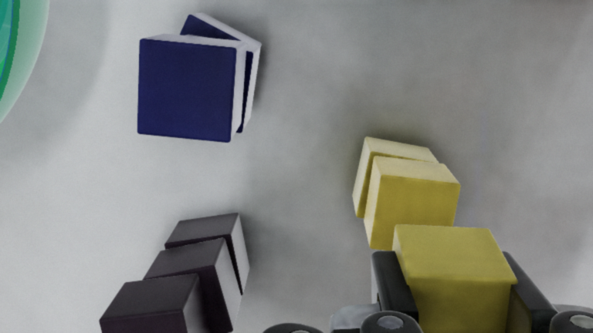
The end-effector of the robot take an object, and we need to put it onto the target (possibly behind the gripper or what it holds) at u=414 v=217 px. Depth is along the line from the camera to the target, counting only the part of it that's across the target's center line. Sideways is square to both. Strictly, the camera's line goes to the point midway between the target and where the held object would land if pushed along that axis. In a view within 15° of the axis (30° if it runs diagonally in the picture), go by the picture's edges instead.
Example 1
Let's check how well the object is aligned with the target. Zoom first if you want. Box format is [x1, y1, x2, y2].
[310, 100, 540, 330]
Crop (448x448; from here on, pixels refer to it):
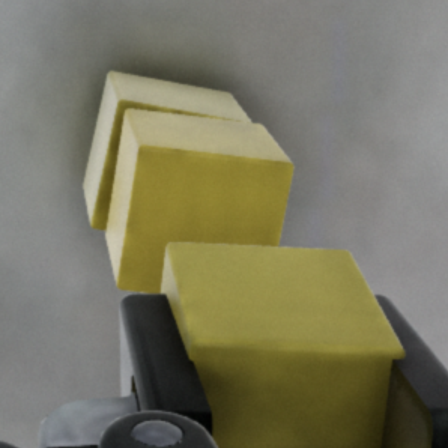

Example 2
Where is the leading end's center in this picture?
(246, 322)

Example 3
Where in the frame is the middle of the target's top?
(204, 228)

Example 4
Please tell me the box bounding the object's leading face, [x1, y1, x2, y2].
[147, 239, 351, 401]

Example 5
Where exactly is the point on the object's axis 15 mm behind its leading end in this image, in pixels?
(267, 384)

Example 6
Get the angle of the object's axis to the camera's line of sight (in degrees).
34

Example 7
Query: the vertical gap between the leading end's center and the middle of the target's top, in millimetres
28.1

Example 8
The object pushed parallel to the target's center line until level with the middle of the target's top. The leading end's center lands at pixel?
(213, 251)

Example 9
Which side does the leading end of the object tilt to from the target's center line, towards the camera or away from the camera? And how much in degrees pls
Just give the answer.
7° towards

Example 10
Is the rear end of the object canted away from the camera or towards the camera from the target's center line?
Away

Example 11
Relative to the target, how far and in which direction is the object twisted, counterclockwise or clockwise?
It's twisted 4° counterclockwise.

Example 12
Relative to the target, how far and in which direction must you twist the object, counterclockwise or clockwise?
Twist it 4° clockwise.

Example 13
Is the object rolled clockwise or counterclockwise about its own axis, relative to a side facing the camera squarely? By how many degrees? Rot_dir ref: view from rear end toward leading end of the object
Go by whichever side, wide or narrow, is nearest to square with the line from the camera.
23° clockwise

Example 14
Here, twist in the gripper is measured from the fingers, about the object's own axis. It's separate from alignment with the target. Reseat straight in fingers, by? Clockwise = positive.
-3°

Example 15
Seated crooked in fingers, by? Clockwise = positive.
+3°

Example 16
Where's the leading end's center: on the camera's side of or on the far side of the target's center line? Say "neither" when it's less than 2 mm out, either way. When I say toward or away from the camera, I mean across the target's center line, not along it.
Far side
